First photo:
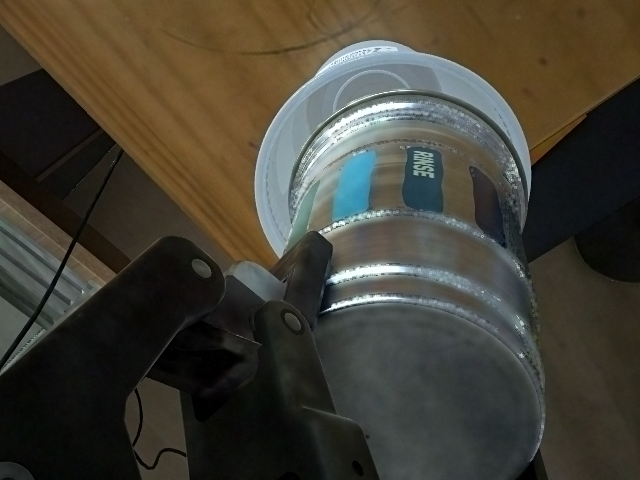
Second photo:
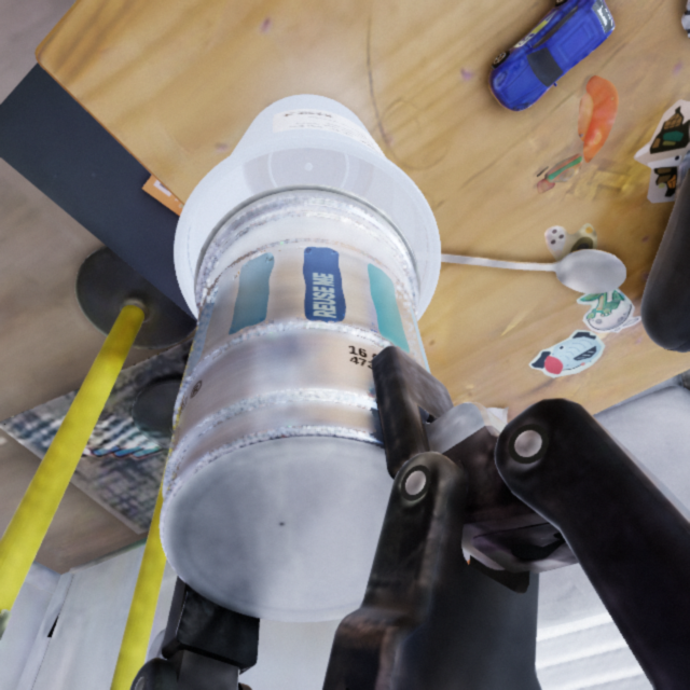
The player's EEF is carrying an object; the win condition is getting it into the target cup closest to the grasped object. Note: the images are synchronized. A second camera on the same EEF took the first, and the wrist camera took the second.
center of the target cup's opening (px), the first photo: (391, 194)
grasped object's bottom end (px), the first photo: (404, 206)
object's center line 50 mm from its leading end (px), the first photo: (402, 266)
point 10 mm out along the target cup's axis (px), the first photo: (393, 203)
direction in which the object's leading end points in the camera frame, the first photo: [0.14, -0.45, 0.88]
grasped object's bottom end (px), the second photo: (309, 296)
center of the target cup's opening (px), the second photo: (309, 273)
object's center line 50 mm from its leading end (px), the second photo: (308, 361)
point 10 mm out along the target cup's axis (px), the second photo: (310, 285)
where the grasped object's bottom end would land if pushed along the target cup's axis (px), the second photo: (308, 282)
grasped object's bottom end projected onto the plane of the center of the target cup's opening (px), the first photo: (401, 195)
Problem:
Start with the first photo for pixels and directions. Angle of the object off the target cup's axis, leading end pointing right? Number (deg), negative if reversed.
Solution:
6
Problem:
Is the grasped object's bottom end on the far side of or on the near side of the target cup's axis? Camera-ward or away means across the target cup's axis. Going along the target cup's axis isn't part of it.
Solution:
far side
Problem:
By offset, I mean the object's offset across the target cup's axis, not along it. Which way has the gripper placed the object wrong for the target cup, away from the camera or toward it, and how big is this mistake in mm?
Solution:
Away from the camera, 2 mm.
